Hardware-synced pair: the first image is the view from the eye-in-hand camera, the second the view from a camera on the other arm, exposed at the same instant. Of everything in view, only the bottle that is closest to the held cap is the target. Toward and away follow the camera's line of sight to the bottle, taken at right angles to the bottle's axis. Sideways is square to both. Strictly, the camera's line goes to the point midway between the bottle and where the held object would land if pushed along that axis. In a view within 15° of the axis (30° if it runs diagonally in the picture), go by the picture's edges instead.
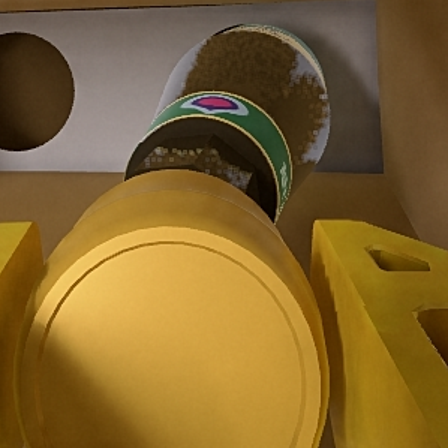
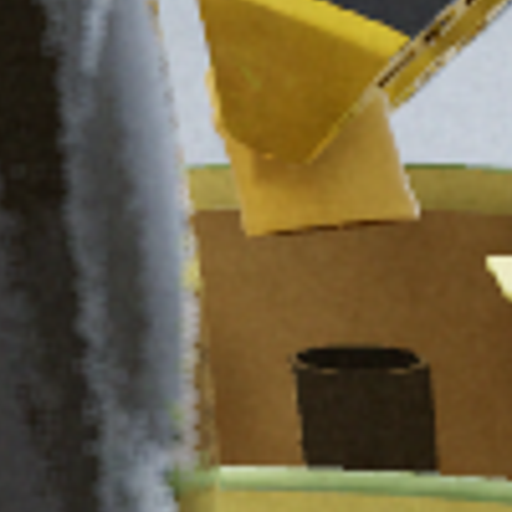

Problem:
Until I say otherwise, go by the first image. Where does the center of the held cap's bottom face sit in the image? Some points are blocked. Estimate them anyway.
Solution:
(175, 289)

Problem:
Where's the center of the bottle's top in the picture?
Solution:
(173, 241)

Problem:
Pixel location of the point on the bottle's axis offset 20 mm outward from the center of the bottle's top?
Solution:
(149, 283)

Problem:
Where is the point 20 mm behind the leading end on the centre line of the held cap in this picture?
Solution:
(172, 336)

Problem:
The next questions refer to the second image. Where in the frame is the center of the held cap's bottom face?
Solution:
(333, 227)

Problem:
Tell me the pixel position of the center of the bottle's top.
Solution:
(358, 358)

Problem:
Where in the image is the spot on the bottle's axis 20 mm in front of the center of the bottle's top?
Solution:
(344, 257)

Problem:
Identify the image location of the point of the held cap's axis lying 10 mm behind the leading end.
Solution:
(319, 177)

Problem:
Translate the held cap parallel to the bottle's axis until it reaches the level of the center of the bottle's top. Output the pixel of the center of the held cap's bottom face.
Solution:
(351, 352)

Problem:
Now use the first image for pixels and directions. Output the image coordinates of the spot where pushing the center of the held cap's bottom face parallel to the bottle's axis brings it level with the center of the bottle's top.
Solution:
(201, 234)

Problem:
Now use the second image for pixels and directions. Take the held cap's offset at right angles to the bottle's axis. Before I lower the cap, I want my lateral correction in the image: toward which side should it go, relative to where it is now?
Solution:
The right.

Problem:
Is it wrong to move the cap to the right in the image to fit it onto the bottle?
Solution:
No

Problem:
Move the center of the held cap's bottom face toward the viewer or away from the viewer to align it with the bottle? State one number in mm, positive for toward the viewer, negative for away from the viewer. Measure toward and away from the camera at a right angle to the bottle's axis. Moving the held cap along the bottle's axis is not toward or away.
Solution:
5.1

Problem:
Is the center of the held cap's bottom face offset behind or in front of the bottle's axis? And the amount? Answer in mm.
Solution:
5.1 mm behind

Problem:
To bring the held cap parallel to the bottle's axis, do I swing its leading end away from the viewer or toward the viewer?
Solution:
Away

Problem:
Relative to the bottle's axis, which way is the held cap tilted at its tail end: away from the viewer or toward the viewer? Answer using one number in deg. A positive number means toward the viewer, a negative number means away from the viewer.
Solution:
-10

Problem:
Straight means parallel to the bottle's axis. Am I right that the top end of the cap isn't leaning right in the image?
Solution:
Yes

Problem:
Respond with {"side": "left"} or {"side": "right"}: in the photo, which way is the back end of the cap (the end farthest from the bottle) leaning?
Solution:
{"side": "left"}
